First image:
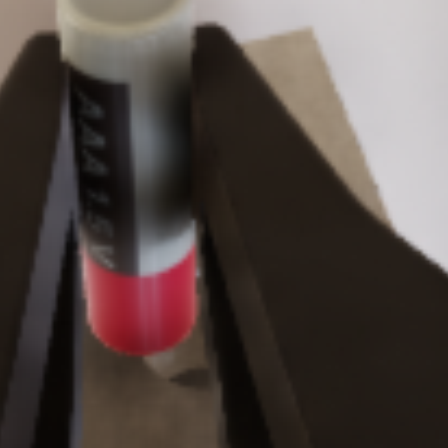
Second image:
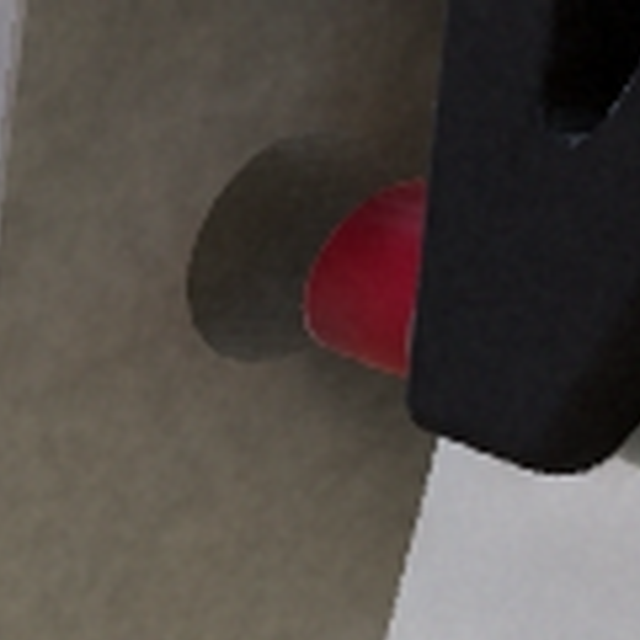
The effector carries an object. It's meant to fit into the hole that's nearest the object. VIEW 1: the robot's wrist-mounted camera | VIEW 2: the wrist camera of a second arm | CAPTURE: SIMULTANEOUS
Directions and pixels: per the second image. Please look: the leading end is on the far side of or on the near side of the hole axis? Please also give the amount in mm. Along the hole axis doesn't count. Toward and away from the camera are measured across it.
far side, 6.0 mm

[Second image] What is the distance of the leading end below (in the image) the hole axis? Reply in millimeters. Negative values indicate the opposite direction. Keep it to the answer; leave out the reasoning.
+1.2

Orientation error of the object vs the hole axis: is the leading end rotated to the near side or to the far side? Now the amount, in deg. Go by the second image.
far side, 2°
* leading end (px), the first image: (142,321)
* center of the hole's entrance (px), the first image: (206,326)
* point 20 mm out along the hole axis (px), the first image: (206,229)
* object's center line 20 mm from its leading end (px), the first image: (135,194)
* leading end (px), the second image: (371,265)
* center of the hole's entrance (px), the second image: (289,248)
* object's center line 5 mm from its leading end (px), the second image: (412,277)
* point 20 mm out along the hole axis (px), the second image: (491,236)
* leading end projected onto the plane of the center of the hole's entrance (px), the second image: (368,265)
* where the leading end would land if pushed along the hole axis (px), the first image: (143,323)

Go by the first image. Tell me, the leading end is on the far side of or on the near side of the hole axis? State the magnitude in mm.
far side, 0.8 mm

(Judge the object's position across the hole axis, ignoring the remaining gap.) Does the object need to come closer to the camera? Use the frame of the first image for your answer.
Yes.

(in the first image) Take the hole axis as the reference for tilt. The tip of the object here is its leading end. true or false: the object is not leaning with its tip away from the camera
true

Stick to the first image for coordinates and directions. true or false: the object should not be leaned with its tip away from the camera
false
